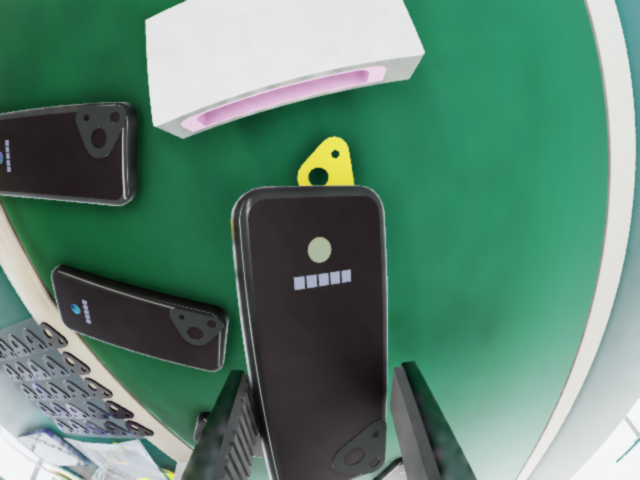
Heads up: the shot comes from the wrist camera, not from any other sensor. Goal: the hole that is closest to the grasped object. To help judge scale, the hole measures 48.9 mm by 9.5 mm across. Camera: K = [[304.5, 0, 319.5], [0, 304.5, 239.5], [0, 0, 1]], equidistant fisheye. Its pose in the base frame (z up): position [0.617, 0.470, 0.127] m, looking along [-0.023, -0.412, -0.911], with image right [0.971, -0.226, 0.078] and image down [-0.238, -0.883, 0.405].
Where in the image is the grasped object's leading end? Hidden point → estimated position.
[311, 186]

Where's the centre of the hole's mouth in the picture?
[281, 95]

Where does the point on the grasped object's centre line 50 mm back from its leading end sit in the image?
[322, 348]

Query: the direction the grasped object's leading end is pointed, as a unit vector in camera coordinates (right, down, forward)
[-0.06, -1.00, -0.07]

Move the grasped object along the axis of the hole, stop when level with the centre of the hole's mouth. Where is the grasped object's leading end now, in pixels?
[291, 105]

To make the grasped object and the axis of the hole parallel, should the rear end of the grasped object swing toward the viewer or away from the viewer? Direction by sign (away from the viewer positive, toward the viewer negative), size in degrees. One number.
+1

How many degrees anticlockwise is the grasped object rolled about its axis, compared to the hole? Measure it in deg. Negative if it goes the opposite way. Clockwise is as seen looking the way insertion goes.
-27

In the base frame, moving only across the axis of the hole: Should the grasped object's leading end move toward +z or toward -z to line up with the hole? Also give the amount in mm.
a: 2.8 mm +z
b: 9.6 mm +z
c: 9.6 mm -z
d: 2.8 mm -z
b

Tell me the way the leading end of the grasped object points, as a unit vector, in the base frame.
[0.18, 0.92, -0.34]

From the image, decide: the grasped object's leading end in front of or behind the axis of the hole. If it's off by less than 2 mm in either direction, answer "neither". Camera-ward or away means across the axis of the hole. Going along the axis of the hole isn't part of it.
behind

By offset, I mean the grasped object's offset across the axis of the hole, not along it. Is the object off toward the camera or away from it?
away

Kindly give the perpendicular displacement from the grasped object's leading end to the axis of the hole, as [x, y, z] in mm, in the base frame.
[-1.9, 3.4, 9.6]

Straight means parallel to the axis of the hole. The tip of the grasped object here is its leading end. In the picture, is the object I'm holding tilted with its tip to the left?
No

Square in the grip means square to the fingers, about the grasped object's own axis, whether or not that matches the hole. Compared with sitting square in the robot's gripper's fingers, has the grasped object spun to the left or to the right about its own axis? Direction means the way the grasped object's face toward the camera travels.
right

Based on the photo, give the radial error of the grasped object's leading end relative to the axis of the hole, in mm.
10.3 mm
